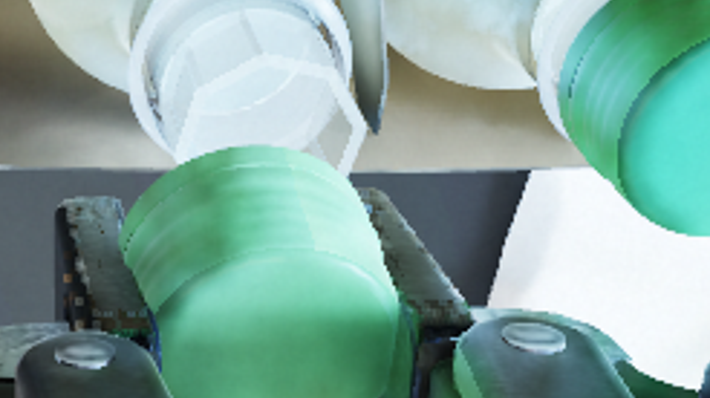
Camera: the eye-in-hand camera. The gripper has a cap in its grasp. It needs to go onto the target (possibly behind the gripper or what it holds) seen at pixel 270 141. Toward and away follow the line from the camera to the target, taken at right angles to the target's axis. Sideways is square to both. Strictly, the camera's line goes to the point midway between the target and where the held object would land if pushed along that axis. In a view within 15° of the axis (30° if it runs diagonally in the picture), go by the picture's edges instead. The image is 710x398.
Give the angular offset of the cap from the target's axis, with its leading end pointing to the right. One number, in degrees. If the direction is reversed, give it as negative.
2

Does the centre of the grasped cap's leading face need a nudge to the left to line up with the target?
no

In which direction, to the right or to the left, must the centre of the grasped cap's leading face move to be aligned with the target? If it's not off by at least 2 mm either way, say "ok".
right

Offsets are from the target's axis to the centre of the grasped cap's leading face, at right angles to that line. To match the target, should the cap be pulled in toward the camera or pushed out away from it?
Pulled in

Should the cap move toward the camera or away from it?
toward

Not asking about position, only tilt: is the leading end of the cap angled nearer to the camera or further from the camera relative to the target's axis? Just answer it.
nearer

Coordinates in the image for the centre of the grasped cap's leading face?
(241, 250)

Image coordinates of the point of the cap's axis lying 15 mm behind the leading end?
(267, 343)

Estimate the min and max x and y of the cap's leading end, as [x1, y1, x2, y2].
[115, 143, 368, 348]

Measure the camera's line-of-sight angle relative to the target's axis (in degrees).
28 deg

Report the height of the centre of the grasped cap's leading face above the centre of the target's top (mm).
13 mm

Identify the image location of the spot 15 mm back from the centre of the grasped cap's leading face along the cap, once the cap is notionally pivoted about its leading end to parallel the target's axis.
(268, 329)

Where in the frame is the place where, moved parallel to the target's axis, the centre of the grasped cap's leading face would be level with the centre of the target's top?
(220, 193)

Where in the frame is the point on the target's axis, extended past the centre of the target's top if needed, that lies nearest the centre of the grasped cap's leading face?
(294, 195)
